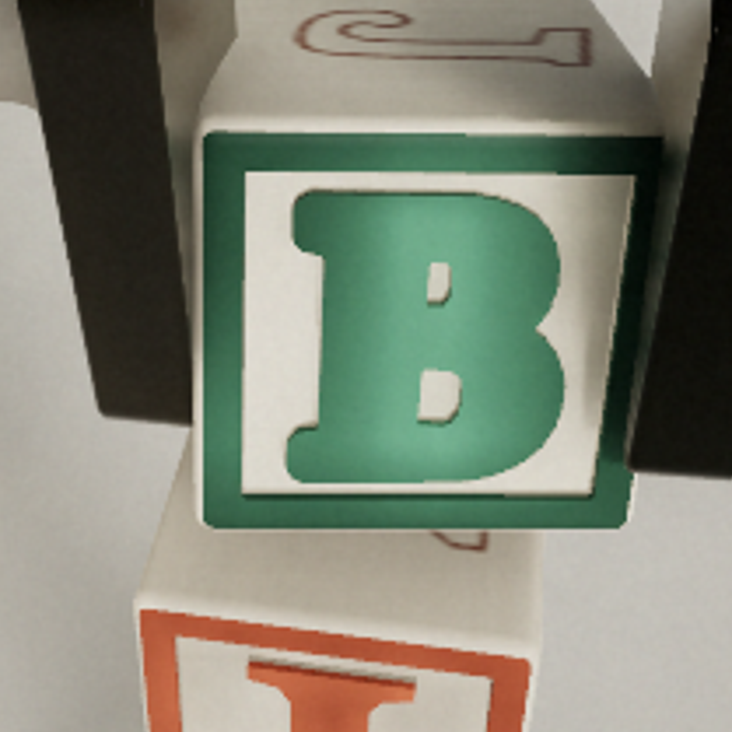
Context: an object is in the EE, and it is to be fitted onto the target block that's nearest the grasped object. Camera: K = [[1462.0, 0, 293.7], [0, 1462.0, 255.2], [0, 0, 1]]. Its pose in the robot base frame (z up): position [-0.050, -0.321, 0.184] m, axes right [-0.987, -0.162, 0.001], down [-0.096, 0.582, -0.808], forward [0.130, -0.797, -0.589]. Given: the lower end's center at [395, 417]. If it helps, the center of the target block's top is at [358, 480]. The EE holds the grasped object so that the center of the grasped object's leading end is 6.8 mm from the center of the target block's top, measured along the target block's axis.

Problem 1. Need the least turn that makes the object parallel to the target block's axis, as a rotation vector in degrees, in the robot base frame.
[-10, 0, 0]
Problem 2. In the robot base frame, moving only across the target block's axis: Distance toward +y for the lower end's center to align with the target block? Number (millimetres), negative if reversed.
0.5
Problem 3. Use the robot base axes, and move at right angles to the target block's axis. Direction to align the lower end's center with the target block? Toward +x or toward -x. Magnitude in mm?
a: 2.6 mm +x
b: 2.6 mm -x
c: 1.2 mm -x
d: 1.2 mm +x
a
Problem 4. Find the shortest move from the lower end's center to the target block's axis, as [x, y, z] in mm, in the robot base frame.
[2.6, 0.5, 0.0]
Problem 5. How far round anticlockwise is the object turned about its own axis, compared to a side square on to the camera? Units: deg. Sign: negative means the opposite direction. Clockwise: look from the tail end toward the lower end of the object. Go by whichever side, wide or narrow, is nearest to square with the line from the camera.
7.3
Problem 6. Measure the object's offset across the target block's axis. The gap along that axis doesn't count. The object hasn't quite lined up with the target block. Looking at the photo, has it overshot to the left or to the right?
It has overshot to the right.
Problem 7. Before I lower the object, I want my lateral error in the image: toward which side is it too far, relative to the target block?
The right.
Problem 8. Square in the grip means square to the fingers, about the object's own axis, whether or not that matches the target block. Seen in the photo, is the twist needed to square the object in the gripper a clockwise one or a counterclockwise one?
It's a clockwise twist.
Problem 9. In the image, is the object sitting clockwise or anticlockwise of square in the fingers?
anticlockwise
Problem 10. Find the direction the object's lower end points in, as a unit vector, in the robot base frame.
[0.00, 0.17, -0.99]
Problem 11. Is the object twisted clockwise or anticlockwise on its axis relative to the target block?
anticlockwise
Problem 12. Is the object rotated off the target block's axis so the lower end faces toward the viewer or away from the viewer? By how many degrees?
9.8 deg toward
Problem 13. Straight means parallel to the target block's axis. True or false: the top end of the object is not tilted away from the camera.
False
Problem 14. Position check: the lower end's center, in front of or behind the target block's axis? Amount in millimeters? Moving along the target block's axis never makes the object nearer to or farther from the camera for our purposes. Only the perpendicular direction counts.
0.3 mm behind
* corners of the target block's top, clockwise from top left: [213, 341], [552, 377], [543, 657], [127, 603]
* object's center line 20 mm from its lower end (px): [410, 181]
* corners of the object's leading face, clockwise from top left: [205, 321], [551, 323], [634, 537], [194, 537]
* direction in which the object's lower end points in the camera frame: [-0.02, 0.90, 0.44]
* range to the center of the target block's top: 11.9 cm
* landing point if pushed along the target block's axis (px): [391, 479]
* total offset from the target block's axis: 2.7 mm
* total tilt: 9.8 deg
